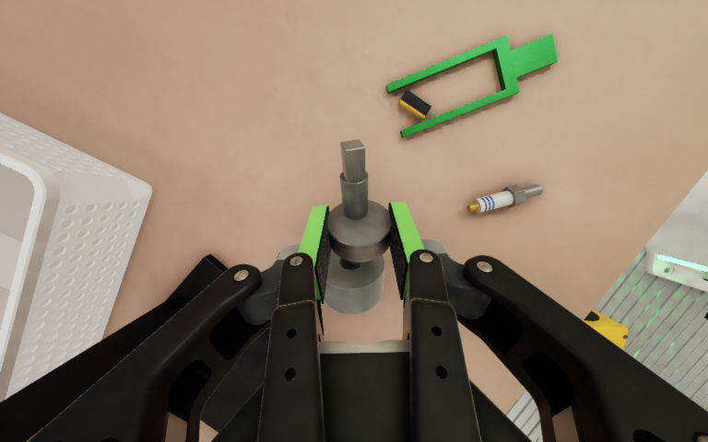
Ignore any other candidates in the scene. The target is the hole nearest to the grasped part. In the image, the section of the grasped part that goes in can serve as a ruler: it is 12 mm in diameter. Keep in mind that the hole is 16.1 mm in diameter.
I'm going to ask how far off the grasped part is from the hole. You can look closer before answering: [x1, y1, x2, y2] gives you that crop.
[300, 190, 400, 290]
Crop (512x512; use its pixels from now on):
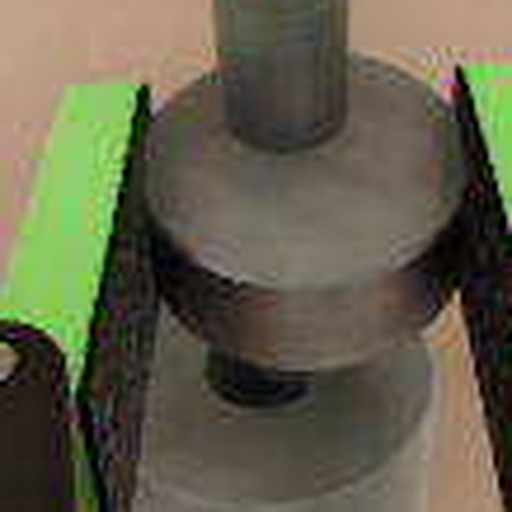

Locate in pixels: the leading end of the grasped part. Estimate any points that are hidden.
(296, 349)

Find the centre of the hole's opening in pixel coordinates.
(262, 365)

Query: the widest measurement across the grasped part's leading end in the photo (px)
86 px

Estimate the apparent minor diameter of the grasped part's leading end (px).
71 px

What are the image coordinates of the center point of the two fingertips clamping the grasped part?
(303, 159)

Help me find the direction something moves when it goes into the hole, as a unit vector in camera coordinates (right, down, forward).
[0.03, 0.82, 0.57]

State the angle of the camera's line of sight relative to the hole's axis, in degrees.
44.8°

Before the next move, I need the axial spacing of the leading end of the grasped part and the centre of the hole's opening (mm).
3 mm

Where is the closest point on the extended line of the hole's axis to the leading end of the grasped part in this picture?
(261, 352)

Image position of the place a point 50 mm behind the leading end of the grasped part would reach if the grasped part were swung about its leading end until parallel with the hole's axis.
(289, 29)

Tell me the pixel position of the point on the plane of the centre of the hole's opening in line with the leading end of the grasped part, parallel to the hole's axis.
(296, 363)

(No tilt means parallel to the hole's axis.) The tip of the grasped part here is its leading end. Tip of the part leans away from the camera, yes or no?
Yes

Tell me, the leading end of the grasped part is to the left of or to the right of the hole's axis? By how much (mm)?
right, 5 mm

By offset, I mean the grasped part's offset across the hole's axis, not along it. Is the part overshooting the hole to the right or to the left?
right

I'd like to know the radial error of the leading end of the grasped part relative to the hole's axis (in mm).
5 mm
